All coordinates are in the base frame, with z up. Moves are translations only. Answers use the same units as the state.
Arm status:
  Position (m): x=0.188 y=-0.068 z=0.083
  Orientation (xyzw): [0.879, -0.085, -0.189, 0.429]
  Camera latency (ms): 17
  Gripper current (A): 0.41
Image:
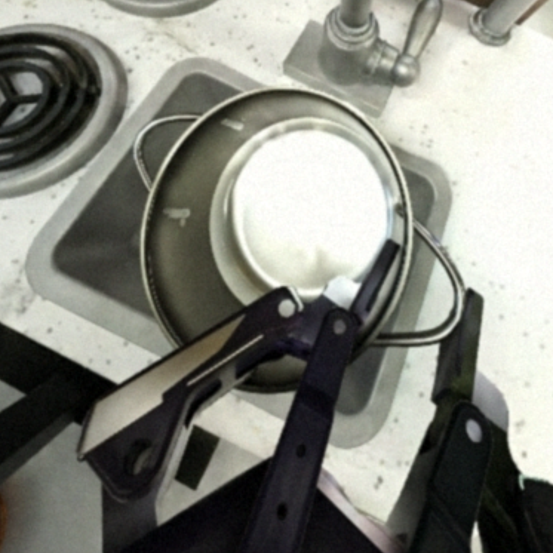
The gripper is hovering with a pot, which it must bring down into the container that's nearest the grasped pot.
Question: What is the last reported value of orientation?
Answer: [0.879, -0.085, -0.189, 0.429]

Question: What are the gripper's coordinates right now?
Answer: x=0.188 y=-0.068 z=0.083
